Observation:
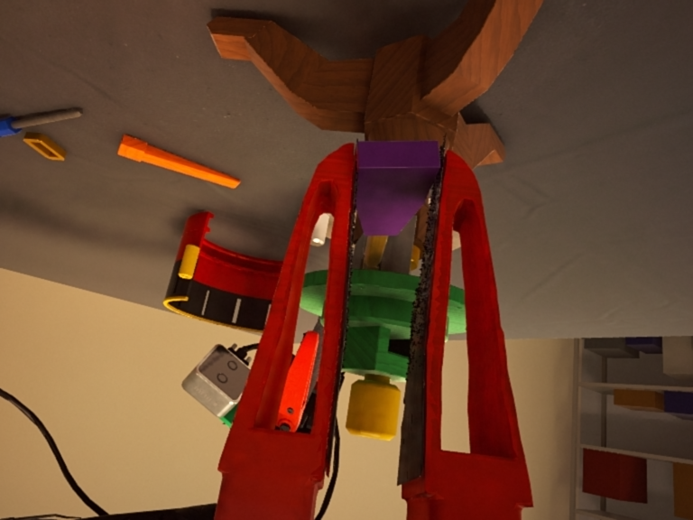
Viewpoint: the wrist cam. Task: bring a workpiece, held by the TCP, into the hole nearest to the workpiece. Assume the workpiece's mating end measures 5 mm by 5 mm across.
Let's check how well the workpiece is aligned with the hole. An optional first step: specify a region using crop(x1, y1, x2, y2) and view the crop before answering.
crop(330, 200, 430, 300)
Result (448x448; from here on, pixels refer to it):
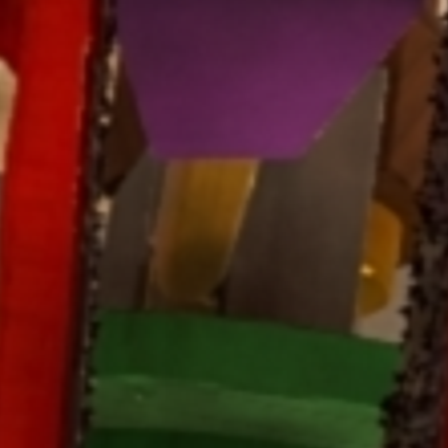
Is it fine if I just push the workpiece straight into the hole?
No. Swing the workpiece's rear end 5° left and 2° farther from the camera, pivoting on its leading end. Twist it 10° clockwise, as seen from its rear end. Then push it straight in.
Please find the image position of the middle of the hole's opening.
(182, 284)
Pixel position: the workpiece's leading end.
(185, 272)
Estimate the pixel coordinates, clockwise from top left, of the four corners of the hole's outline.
(150, 242), (226, 253), (215, 326), (138, 315)
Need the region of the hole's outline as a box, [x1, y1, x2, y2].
[138, 242, 226, 326]
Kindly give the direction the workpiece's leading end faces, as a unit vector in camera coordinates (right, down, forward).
[-0.02, 0.28, 0.96]
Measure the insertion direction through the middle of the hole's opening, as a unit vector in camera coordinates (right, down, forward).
[0.06, 0.31, 0.95]
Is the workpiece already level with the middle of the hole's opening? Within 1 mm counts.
No
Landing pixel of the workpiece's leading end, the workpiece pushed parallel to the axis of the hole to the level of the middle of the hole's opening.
(185, 287)
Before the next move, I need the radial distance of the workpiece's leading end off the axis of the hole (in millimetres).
0.3 mm
